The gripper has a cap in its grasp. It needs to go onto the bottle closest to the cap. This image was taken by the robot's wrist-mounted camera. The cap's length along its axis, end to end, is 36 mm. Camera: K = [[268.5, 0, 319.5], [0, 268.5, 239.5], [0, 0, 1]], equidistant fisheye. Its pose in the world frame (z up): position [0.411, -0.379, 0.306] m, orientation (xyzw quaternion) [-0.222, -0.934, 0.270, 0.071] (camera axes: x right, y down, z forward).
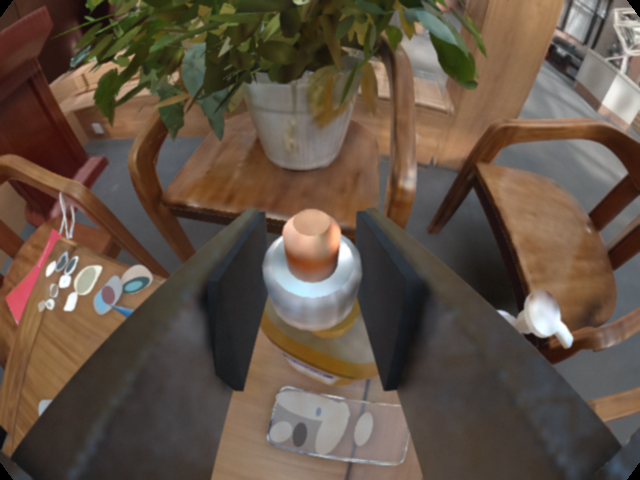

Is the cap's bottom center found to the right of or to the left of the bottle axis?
Left
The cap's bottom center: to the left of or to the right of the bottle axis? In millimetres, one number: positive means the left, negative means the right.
6.9
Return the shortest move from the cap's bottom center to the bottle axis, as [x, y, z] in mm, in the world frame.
[-6.6, 2.4, 0.0]
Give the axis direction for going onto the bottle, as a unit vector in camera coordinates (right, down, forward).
[-0.01, 0.54, 0.84]
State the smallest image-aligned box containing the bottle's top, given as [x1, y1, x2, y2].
[300, 274, 360, 331]
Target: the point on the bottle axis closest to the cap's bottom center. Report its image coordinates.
[332, 288]
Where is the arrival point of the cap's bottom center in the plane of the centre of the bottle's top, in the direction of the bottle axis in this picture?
[313, 303]
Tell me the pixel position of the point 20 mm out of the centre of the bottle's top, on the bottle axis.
[333, 282]
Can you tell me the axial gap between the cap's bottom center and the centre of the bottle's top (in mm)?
14.5
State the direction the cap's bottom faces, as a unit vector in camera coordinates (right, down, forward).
[-0.01, 0.63, 0.78]
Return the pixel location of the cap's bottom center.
[313, 290]
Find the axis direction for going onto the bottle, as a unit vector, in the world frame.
[0.00, 0.00, -1.00]
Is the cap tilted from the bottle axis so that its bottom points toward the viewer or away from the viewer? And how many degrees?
6.6 degrees toward
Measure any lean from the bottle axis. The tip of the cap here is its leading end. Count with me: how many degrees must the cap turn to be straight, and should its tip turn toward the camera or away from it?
6.6 degrees, away from the camera.
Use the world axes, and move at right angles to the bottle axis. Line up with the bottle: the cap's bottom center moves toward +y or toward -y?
+y
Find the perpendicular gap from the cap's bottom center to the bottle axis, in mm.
7.0
